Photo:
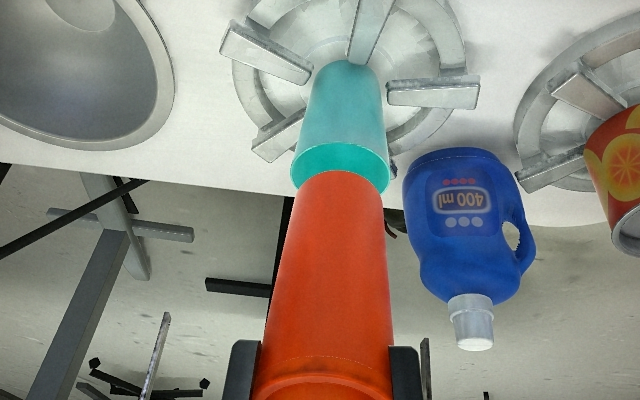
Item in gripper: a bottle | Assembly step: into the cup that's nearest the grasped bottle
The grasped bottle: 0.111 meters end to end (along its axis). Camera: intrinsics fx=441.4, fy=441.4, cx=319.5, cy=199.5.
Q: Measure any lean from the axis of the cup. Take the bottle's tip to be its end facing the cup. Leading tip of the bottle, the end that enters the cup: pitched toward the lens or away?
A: Away
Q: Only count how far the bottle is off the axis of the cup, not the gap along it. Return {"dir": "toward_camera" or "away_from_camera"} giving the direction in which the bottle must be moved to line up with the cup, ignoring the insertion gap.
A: {"dir": "away_from_camera"}
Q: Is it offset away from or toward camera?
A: Toward
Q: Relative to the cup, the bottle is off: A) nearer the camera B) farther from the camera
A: A
